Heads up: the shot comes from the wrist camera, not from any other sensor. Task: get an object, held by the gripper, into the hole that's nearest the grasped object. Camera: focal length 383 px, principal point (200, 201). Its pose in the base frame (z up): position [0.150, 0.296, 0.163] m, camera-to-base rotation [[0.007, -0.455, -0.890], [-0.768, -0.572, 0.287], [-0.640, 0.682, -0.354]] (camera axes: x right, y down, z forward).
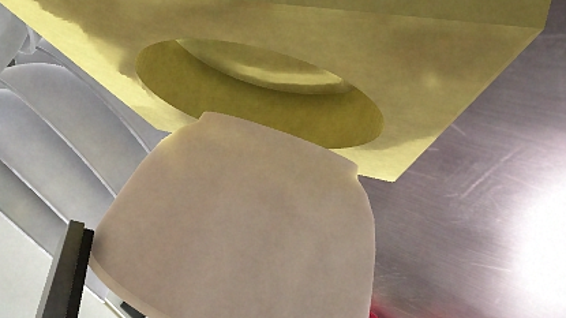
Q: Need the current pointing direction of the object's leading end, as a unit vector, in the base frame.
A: [0.53, 0.23, -0.81]

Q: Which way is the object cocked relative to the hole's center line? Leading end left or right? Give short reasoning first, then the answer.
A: Leading end at (278, 140)
50 mm back along its center line: (222, 284)
If it were straight, that would be at (233, 294)
The difference has a component of 12.3 px left
At about 3.17 px/mm, that's 12.3 / 3.17 = 3.9 mm
Its tail end leans asin(3.9 / 50) = 4° that way, so its leading end points right
So: Right

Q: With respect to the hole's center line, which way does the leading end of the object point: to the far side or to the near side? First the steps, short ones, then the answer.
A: If it were straight, the object would be seen about 75° from end-on
It's seen about 85° from end-on
Its tail end leans 85 - 75 = 10° to the far side, so its leading end points to the near side
So: Near side

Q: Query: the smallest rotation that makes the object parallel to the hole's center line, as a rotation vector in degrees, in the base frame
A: [4, 8, 5]

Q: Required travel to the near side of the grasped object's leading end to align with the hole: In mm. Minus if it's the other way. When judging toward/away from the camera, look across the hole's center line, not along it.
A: -4.0

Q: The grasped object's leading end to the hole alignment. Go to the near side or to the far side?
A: Far side

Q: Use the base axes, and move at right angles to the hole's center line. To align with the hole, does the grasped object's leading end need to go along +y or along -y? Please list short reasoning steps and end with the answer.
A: Move right ≈ -10.8 mm, along [-0.03, -0.92, -0.38]
Move to the far side ≈ 4.0 mm, along [-0.92, 0.17, -0.35]
y: -10.8 × -0.92 + 4.0 × 0.17 = 10.6 mm
So: +y

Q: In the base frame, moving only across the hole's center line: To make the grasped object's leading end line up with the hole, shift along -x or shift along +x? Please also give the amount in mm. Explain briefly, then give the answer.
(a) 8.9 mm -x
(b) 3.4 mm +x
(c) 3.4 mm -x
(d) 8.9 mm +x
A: Move right ≈ -10.8 mm, along [-0.03, -0.92, -0.38]
Move to the far side ≈ 4.0 mm, along [-0.92, 0.17, -0.35]
x: -10.8 × -0.03 + 4.0 × -0.92 = -3.4 mm
So: c
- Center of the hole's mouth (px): (252, 106)
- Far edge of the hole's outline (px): (248, 137)
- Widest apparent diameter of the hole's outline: 257 px
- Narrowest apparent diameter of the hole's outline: 90 px
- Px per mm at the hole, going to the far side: 1.0
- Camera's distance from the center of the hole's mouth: 13.1 cm
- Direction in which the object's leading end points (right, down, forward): [0.34, -0.93, -0.12]
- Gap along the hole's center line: 9.6 mm
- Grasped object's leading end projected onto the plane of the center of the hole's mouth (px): (286, 111)
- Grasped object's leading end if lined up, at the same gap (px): (244, 134)
